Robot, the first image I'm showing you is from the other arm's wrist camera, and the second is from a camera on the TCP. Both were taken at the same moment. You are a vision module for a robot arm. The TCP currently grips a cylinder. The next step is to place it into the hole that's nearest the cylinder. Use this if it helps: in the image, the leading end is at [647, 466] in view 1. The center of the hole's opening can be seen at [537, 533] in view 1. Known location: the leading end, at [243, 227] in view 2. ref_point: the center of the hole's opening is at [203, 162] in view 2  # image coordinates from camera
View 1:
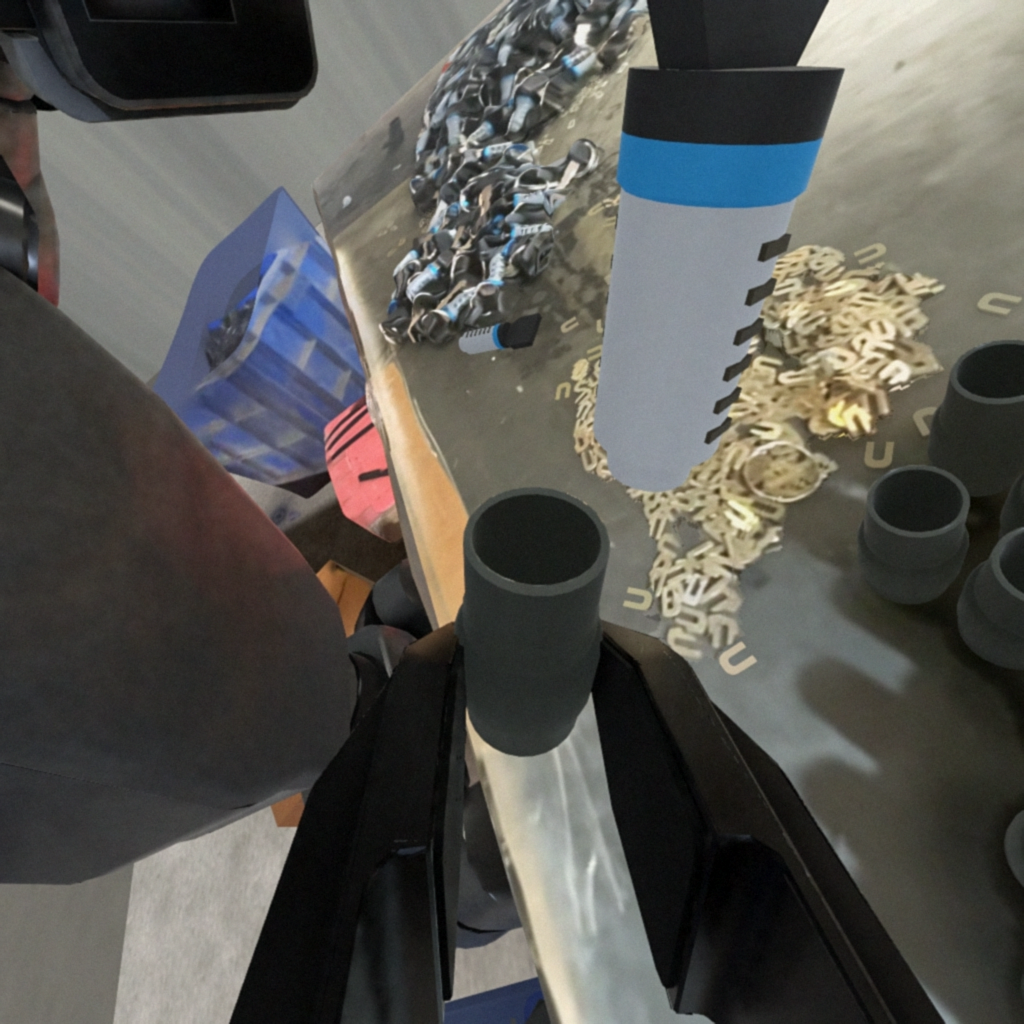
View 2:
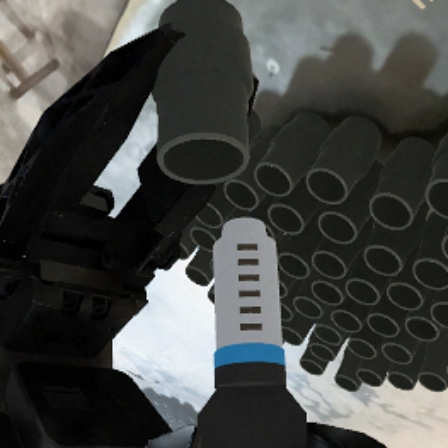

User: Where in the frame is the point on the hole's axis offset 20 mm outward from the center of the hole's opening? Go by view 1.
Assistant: [545, 410]
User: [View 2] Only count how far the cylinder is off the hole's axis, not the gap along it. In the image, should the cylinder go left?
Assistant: Yes
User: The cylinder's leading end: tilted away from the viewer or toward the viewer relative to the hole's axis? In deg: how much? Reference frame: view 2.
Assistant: Away, 1°
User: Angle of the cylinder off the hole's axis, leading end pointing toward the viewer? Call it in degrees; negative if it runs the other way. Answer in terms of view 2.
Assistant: -1
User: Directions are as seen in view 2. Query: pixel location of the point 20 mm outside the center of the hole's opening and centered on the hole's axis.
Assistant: [205, 239]
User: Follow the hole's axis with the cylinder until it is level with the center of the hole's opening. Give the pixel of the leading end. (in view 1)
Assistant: [630, 536]
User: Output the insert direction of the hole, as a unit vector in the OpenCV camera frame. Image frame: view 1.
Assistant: [-0.02, 0.74, 0.67]
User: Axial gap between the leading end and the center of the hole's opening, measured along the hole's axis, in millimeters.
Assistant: 12.4 mm
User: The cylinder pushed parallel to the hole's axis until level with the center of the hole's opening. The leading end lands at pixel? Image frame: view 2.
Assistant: [241, 183]
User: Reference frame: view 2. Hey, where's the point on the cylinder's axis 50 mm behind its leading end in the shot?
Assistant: [252, 443]
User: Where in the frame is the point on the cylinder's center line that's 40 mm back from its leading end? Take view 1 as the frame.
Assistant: [739, 32]
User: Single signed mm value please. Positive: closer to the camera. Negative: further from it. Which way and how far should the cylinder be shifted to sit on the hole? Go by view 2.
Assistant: 10.0
